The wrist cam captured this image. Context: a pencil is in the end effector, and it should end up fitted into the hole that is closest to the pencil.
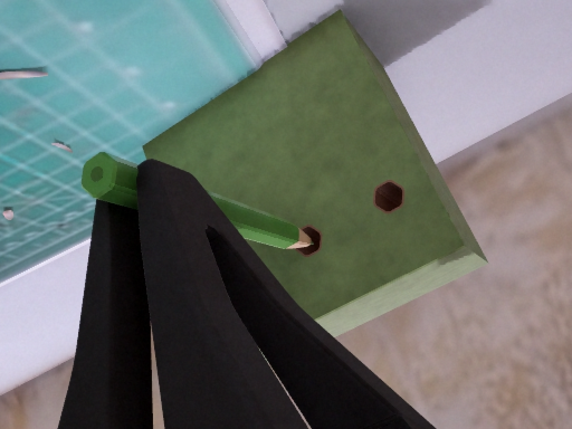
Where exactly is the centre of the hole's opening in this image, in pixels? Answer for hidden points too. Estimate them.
[307, 240]

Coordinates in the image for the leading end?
[313, 243]

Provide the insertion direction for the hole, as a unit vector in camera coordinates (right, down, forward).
[0.43, 0.16, 0.89]

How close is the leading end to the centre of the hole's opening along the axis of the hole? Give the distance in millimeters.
6.9 mm

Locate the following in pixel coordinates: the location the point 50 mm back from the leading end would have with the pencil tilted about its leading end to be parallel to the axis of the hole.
[230, 217]

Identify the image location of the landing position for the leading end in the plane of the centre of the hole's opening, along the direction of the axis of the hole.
[321, 246]

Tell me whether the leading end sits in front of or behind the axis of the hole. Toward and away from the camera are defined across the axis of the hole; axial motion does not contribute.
in front

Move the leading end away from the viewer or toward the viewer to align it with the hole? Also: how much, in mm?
away, 5.1 mm
